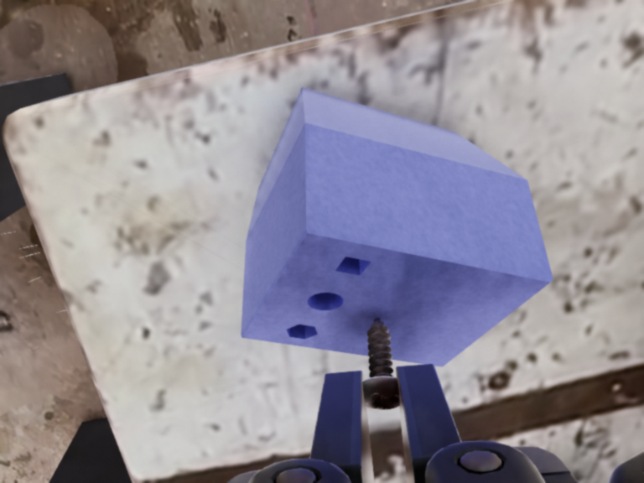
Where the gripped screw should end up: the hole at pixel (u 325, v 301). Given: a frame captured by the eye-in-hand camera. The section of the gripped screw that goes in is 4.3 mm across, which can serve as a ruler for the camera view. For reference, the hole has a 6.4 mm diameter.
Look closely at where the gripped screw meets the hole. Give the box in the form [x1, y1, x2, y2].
[270, 230, 490, 450]
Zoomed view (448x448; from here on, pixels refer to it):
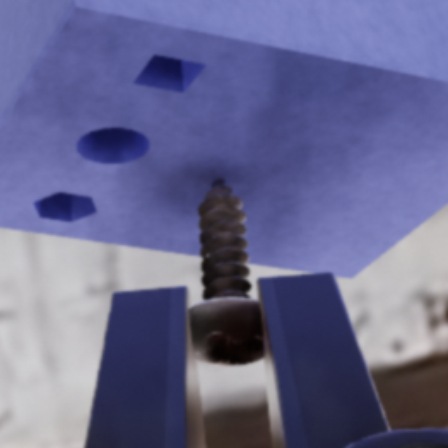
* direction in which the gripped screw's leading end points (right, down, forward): [0.00, -0.77, 0.63]

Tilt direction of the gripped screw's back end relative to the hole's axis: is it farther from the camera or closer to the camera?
closer

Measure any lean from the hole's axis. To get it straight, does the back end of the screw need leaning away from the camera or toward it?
Away from the camera
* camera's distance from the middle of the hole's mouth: 11.8 cm

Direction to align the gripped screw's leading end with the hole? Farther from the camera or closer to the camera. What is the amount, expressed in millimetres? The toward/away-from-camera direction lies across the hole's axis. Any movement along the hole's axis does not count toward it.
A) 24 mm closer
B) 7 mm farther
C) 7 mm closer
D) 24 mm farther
C

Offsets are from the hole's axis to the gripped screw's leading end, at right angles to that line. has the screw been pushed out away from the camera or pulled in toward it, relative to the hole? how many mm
pushed out away from the camera, 7 mm
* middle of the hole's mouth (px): (113, 146)

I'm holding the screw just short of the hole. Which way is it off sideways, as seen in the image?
Right.

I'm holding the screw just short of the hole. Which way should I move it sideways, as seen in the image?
Left.
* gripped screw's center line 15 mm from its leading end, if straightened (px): (230, 337)
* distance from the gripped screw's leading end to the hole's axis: 12 mm
